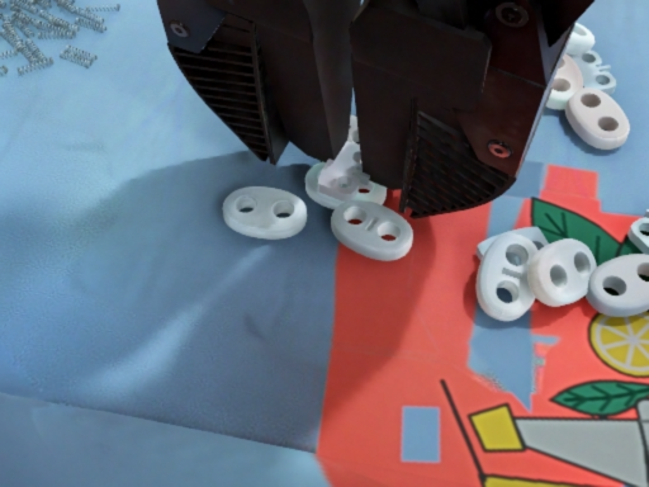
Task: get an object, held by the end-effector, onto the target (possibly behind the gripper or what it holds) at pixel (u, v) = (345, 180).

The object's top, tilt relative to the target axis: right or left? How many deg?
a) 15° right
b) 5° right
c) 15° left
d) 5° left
b
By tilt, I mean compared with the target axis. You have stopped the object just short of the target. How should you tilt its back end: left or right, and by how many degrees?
Left, 5°
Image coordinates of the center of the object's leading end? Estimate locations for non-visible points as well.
(347, 175)
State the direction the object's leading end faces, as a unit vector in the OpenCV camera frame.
[-0.08, 0.60, 0.79]
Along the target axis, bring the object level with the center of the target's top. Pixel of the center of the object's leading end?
(347, 180)
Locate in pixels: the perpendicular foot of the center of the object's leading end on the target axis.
(345, 176)
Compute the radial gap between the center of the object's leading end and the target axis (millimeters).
0.4
